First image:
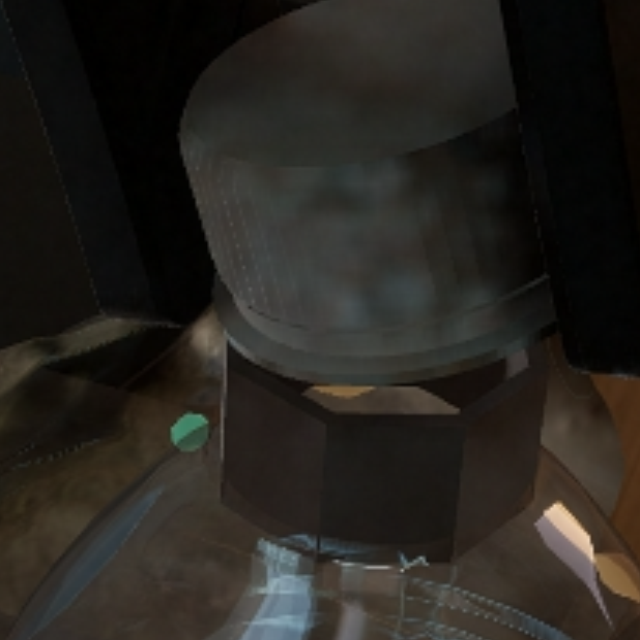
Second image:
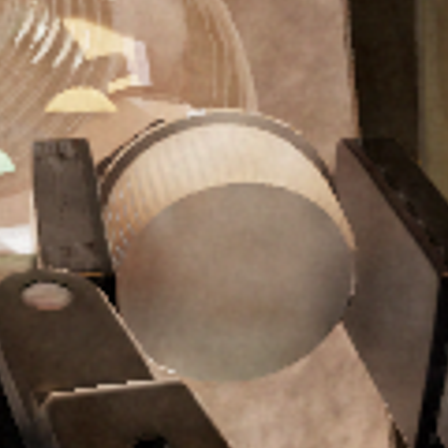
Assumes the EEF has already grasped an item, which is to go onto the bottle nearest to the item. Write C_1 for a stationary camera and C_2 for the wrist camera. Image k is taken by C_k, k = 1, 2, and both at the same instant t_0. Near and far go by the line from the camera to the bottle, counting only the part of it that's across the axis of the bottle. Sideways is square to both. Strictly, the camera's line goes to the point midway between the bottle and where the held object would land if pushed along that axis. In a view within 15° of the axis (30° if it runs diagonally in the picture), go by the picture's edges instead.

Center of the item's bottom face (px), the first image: [428, 256]
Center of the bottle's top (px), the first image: [385, 331]
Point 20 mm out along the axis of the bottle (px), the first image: [406, 84]
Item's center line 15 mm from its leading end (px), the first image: [381, 71]
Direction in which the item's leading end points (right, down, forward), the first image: [0.19, 0.88, 0.43]
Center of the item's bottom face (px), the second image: [212, 221]
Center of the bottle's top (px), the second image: [170, 209]
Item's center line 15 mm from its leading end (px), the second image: [233, 283]
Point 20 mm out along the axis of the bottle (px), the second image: [237, 264]
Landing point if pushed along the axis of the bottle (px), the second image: [189, 203]
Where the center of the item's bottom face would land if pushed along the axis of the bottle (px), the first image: [420, 339]
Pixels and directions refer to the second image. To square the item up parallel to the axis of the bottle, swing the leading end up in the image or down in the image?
Down
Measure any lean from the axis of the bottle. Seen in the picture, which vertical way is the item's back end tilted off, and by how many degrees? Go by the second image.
Down, 15.9°
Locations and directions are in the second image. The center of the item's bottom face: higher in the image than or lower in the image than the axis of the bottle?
Higher
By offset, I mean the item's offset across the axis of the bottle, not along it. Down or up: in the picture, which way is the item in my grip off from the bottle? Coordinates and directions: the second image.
up
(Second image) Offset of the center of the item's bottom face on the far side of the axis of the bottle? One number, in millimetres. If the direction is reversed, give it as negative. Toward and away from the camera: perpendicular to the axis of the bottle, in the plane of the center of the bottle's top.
1.7
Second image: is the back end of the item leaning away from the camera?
no
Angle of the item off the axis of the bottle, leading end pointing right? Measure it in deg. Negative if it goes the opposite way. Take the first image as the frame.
16.6
